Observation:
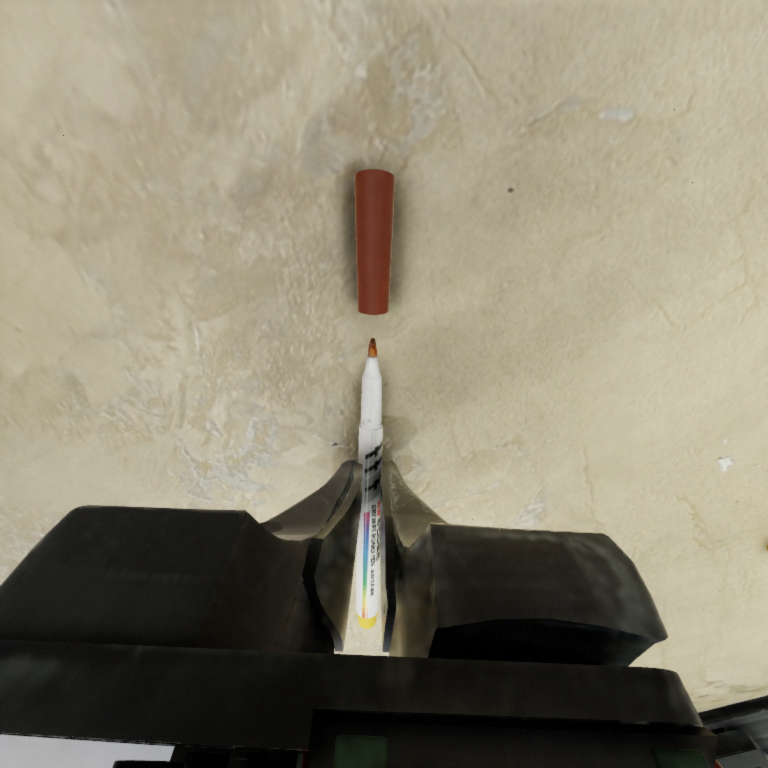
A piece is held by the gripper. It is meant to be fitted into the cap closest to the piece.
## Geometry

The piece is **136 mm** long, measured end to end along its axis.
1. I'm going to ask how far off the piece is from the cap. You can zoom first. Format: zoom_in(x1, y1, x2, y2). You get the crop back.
zoom_in(270, 270, 430, 430)
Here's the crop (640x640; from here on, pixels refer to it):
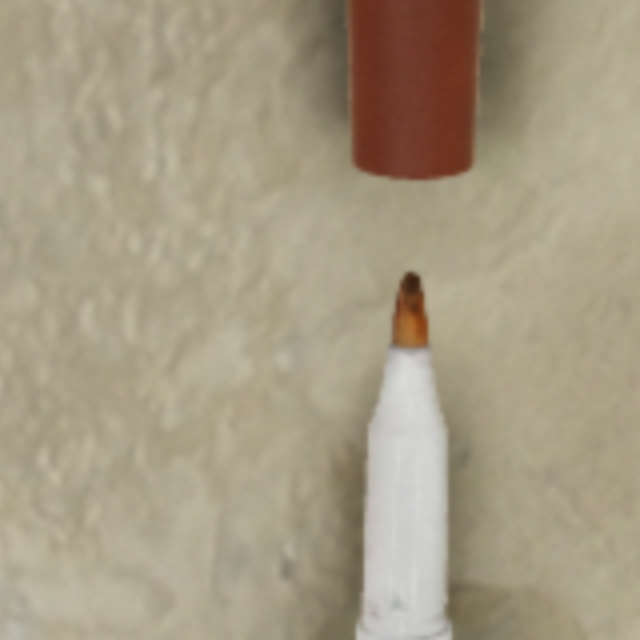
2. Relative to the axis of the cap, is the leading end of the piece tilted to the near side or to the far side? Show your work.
Leading end at [411, 270]
30 mm back along its center line: [405, 564]
If it were straight, that would be at [408, 535]
The difference has a component of 35.8 px to the near side
At about 4.97 px/mm, that's 35.8 / 4.97 = 7.2 mm
Its rear end leans asin(7.2 / 30) = 14° that way, so its leading end points to the far side
So: Far side
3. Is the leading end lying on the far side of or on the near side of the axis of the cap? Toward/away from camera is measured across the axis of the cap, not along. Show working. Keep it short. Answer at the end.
Leading end at [411, 270], cap at [413, 163]
Gap along the axis ≈ 12.9 mm
Pushed straight in, it lands at [412, 138]
Its miss has a component of 24.6 px to the far side
Scale that way ≈ 2.89 px/mm
Offset = 24.6 / 2.89 = 8.5 mm
So: Far side
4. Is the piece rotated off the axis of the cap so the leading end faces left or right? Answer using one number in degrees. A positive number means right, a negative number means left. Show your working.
Leading end at [411, 270]
30 mm back along its center line: [405, 564]
If it were straight, that would be at [408, 535]
The difference has a component of 2.7 px left
At about 9.53 px/mm, that's 2.7 / 9.53 = 0.3 mm
Its rear end leans asin(0.3 / 30) = 1° that way, so its leading end points right
So: 1
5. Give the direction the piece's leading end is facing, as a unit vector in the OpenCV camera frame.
[0.03, -0.97, -0.23]
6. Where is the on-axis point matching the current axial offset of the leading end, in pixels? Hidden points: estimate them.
[411, 302]
